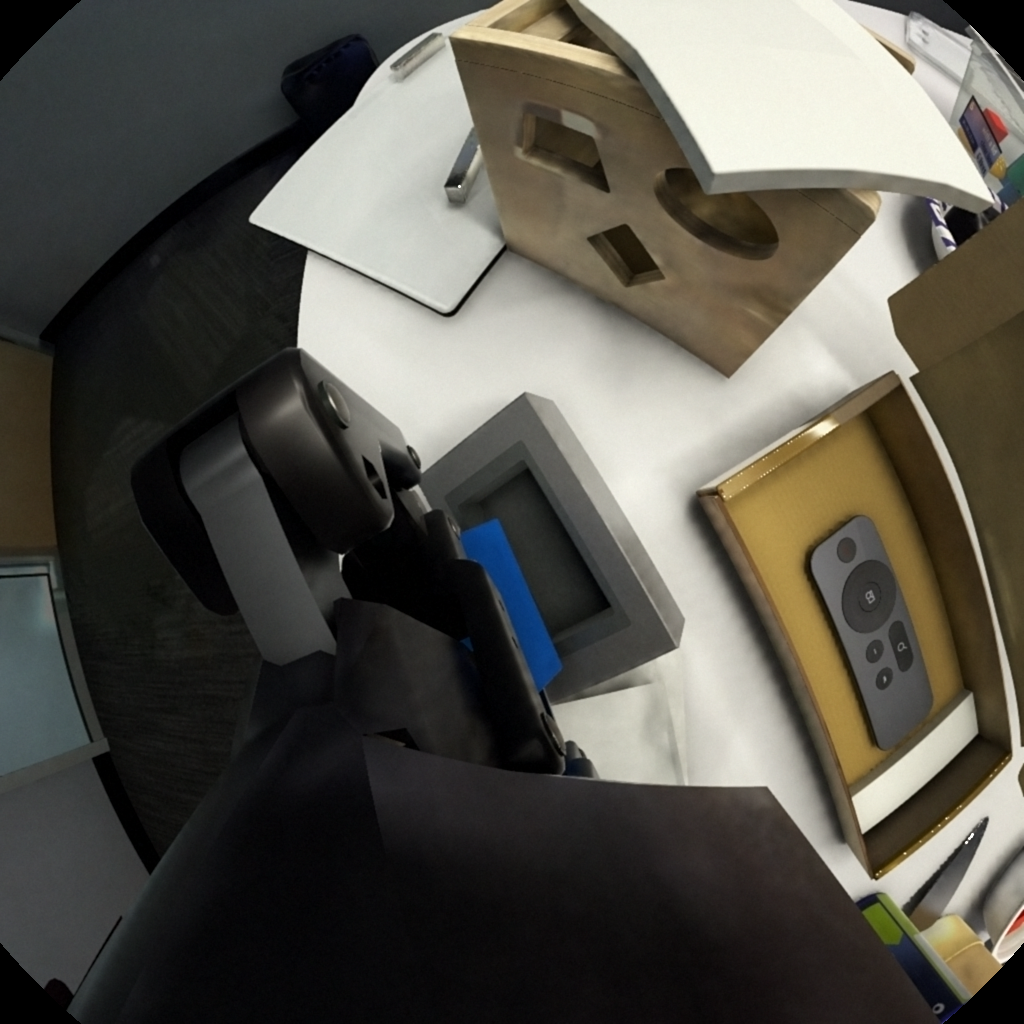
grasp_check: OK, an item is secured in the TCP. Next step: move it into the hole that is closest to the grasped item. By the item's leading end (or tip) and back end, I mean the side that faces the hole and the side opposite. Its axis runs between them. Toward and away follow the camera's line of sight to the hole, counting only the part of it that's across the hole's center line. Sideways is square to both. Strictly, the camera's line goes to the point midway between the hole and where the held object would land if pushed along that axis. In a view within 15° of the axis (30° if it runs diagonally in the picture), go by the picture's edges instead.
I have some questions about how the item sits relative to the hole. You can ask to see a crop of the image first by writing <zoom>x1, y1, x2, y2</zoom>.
<zoom>270, 380, 680, 790</zoom>
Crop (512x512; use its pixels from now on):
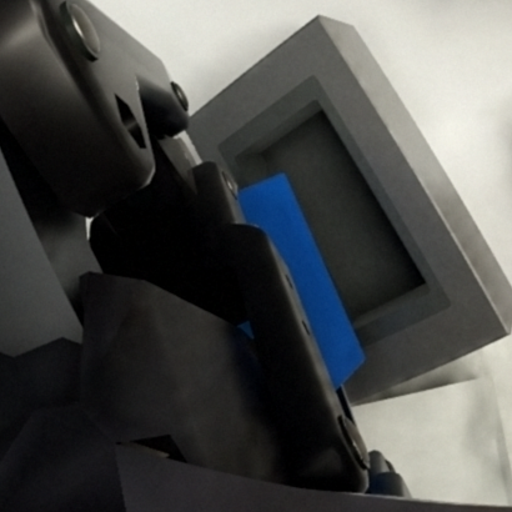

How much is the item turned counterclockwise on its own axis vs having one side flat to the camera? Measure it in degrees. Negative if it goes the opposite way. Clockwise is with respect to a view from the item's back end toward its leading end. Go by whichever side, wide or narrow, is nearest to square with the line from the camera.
-14.9

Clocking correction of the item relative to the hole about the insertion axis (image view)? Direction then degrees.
CCW 9.9 deg

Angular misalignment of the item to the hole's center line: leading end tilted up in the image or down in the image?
up

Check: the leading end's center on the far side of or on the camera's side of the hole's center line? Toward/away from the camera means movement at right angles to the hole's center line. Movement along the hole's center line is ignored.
far side

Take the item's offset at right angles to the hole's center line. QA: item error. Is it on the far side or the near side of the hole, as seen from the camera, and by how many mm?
Far side, 18 mm

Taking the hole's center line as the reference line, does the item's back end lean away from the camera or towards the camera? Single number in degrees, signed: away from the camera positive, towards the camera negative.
10.6

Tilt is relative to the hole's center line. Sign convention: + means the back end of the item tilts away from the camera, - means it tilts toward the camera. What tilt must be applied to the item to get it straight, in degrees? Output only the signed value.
-10.6

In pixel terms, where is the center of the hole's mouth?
(327, 222)

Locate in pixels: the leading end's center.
(289, 278)

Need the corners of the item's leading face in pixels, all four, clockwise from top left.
(217, 200), (285, 170), (367, 358), (293, 369)

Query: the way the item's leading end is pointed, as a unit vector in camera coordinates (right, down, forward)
[0.53, -0.23, 0.81]

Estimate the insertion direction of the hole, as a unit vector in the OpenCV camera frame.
[0.42, -0.11, 0.90]

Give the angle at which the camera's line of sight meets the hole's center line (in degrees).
25.4°

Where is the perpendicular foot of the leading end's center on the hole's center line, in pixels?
(321, 225)

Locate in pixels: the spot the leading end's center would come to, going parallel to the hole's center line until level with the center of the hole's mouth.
(296, 273)
